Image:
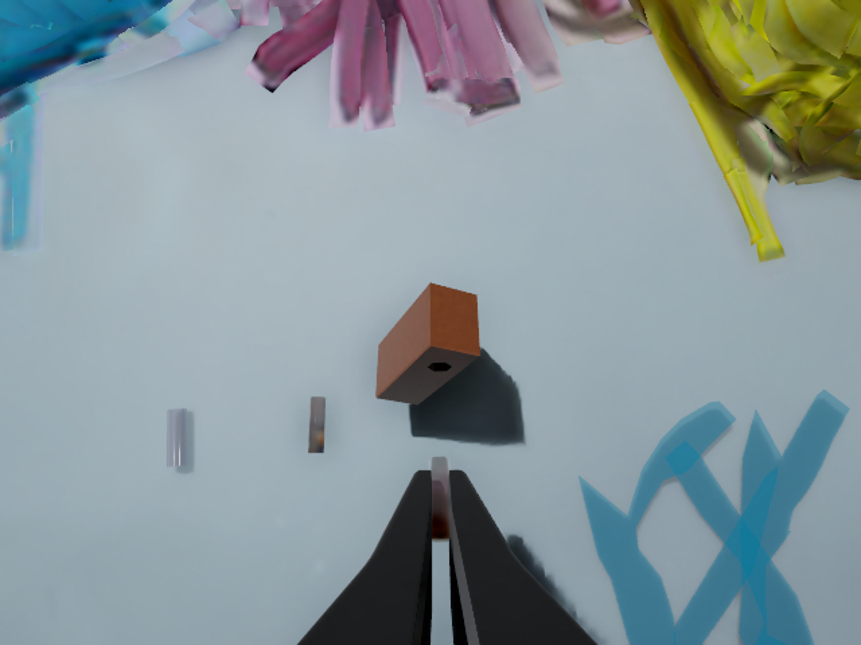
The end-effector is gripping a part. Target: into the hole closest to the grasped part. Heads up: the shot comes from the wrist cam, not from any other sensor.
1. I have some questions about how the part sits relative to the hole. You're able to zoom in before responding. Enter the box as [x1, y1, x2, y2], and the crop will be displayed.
[300, 310, 560, 570]
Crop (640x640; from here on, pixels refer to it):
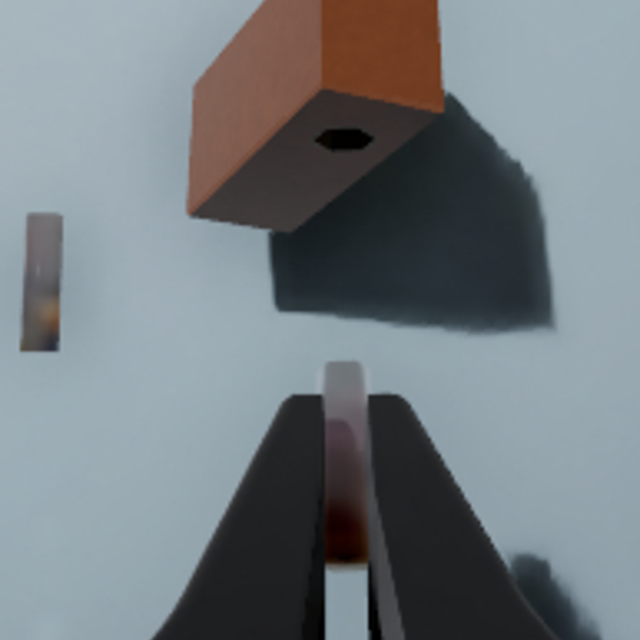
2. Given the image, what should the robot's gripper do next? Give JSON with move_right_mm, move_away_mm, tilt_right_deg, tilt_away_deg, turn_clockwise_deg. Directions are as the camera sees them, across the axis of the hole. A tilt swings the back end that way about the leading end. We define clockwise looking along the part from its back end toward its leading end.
{"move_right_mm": 0.3, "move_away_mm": -7.9, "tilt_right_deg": 0, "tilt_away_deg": 12, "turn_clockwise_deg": 0}
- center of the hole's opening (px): (344, 139)
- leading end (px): (343, 371)
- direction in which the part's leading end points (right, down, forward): [0.00, -0.75, 0.66]
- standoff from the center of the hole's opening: 19.5 mm
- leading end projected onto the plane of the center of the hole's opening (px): (341, 173)
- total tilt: 12°
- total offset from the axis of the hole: 7.9 mm
